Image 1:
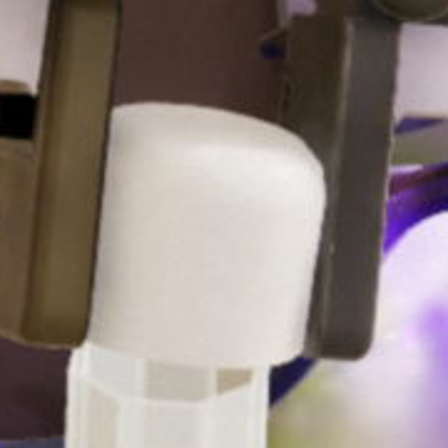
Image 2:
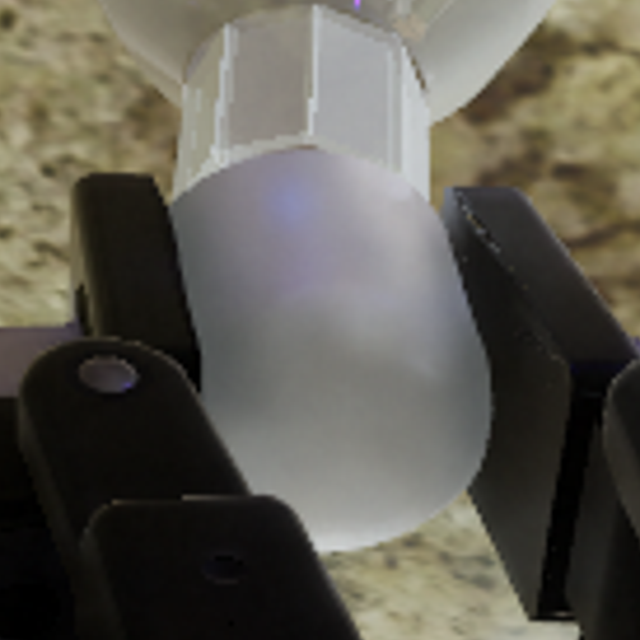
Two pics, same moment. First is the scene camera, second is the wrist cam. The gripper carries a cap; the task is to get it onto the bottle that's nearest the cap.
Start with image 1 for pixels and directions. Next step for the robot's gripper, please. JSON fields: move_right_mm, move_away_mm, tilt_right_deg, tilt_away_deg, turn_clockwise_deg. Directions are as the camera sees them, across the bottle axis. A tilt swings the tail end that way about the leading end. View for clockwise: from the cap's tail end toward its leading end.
{"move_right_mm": -0.4, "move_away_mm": 1.9, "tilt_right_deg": -7, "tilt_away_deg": -12, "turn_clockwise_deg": 0}
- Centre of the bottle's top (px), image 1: (169, 359)
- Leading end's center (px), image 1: (174, 328)
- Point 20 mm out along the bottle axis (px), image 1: (175, 197)
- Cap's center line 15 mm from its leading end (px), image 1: (195, 198)
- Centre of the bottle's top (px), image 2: (298, 226)
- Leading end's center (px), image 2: (291, 278)
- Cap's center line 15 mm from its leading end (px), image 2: (318, 390)
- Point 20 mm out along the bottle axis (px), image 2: (287, 395)
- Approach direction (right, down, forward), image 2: [0.18, -0.64, 0.74]
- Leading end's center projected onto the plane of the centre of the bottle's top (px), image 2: (294, 240)
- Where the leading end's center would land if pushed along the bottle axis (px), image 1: (172, 367)
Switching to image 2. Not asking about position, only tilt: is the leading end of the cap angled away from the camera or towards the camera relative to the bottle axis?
Away
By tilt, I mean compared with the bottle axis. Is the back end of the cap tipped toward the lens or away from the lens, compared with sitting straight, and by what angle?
Toward the lens, 9°
